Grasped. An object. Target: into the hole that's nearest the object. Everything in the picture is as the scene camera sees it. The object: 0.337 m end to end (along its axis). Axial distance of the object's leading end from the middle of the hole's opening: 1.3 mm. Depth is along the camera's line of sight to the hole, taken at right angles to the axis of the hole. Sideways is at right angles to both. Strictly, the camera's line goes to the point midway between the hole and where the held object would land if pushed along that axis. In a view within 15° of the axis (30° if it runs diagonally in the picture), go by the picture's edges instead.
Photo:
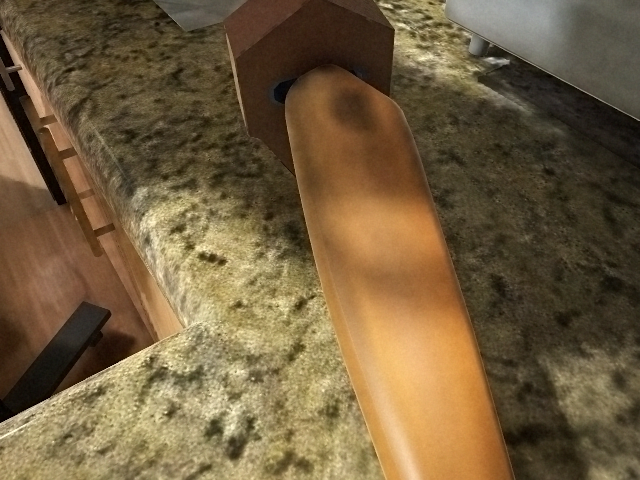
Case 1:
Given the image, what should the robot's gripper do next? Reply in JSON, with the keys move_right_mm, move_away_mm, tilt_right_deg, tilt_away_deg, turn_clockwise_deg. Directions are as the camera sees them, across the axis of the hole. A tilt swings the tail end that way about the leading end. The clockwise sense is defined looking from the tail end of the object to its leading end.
{"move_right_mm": -3.7, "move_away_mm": 3.2, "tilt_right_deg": 5, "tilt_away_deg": 7, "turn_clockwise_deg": 0}

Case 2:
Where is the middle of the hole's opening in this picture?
(318,86)

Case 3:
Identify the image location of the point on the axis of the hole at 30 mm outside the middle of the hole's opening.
(342,137)

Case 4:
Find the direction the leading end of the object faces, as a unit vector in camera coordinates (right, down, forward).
[-0.13, -0.69, 0.71]

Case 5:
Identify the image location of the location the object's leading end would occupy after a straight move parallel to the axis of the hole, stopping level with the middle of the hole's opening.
(324,74)

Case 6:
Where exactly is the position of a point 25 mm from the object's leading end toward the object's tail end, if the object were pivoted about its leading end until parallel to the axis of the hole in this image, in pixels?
(346,117)
